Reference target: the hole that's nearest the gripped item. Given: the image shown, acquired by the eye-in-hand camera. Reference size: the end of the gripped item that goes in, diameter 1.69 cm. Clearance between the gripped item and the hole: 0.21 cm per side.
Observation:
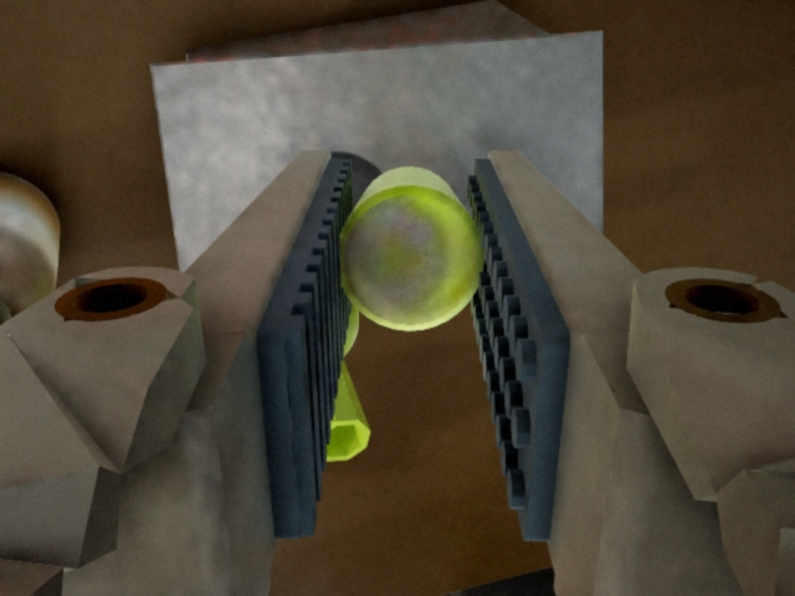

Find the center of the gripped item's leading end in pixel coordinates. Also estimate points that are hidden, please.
(408, 217)
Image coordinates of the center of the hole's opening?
(337, 210)
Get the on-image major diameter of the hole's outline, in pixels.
118
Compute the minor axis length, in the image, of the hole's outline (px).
115
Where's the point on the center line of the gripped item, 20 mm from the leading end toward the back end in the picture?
(409, 237)
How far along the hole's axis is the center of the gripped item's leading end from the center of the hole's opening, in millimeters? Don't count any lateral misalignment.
Hard to tell when looking along the axis: roughly 0 to 14 mm. A side view would help.
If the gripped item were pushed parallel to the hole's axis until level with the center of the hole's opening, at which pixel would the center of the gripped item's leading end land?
(408, 209)
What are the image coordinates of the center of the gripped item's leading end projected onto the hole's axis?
(331, 219)
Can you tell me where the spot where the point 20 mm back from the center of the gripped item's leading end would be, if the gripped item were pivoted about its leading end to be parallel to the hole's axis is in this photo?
(410, 236)
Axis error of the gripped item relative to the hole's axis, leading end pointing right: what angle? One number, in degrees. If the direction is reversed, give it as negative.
0
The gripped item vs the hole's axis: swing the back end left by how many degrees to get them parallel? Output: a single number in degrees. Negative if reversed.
0
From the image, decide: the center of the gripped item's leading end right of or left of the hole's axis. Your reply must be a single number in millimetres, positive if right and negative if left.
12.8
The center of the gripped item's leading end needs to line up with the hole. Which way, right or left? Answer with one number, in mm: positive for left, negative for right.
12.8
